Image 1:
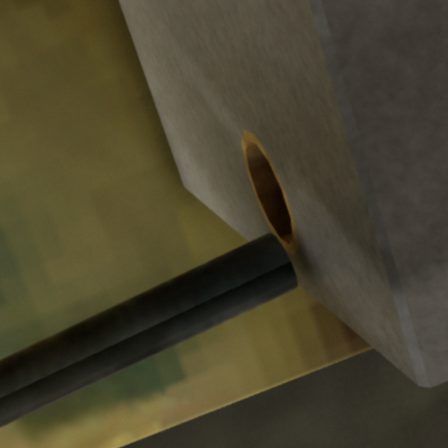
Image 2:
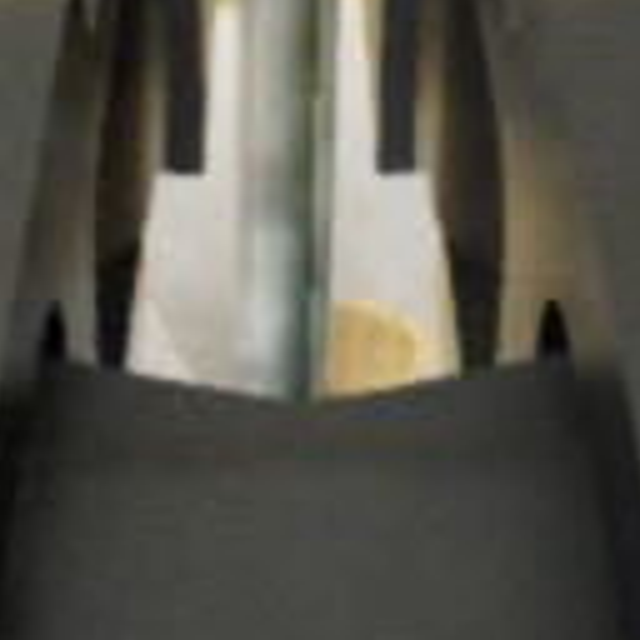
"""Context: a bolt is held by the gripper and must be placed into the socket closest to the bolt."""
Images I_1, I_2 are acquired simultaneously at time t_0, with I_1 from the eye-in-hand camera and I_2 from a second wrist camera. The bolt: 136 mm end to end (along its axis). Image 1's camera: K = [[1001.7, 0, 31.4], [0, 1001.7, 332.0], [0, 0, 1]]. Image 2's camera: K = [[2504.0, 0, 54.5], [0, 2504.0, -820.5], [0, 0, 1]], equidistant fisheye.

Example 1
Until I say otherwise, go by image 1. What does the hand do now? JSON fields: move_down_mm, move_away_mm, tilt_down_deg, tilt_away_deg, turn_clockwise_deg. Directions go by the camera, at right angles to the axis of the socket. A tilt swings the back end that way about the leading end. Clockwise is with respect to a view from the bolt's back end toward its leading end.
{"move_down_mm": -6.4, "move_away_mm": 2.4, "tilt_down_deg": -3, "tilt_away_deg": 0, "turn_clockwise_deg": 0}
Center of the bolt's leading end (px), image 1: (283, 260)
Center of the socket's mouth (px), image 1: (268, 192)
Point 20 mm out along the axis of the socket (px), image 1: (72, 273)
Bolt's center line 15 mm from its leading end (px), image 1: (135, 330)
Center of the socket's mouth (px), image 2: (335, 348)
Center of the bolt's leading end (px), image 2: (281, 377)
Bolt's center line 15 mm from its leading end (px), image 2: (285, 175)
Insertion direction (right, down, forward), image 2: [-0.02, 0.99, 0.13]
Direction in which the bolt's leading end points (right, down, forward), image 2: [0.02, 0.99, 0.16]
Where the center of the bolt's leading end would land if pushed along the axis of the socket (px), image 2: (280, 398)
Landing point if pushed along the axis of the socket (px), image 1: (299, 253)
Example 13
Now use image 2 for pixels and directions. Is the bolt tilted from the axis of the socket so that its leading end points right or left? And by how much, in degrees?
Right, 2.2°
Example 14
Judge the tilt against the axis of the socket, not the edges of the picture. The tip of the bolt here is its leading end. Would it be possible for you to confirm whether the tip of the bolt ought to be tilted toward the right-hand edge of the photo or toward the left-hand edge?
It ought to be tilted toward the left-hand edge.
